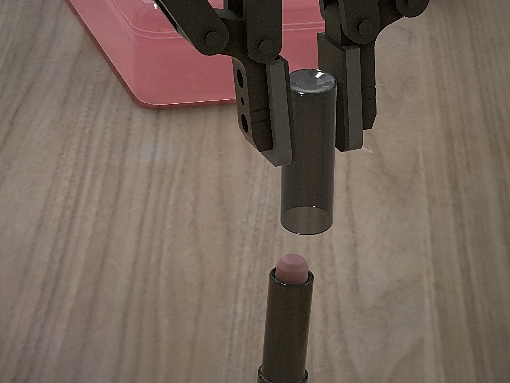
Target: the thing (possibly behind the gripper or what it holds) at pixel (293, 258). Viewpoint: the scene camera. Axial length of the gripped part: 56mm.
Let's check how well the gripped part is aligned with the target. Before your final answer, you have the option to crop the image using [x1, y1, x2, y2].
[210, 100, 410, 300]
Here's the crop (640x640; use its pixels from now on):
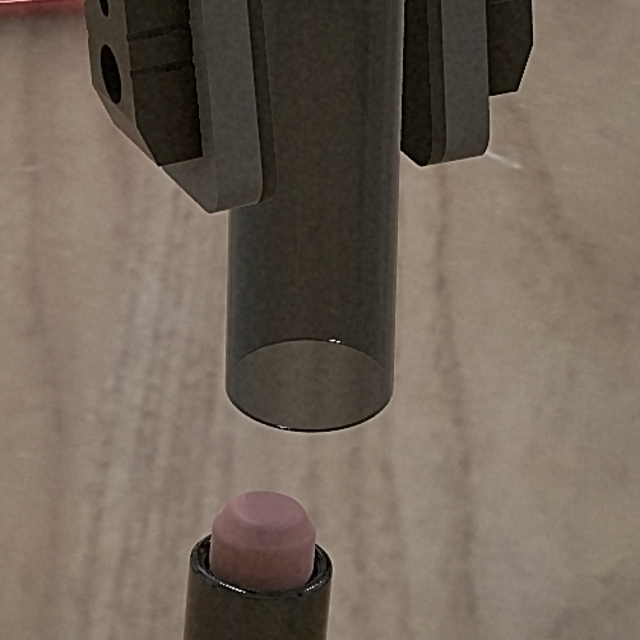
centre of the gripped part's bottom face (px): [309, 385]
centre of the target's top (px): [266, 506]
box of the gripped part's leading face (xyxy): [225, 339, 393, 433]
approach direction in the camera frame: [-0.07, 0.89, 0.45]

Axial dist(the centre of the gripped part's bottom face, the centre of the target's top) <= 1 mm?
no
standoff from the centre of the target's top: 13 mm
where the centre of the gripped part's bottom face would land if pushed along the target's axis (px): [299, 489]

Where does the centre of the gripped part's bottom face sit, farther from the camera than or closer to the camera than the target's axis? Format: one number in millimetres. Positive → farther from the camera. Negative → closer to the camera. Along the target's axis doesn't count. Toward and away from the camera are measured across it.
4

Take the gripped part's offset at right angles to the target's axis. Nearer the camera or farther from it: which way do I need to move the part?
Nearer the camera.

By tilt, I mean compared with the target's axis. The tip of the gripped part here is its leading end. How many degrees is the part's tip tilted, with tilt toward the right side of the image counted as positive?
3°

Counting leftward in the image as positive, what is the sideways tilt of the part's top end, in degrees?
3°

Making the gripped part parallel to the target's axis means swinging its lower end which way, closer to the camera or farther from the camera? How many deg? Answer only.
closer, 6°

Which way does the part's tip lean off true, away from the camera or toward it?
Away
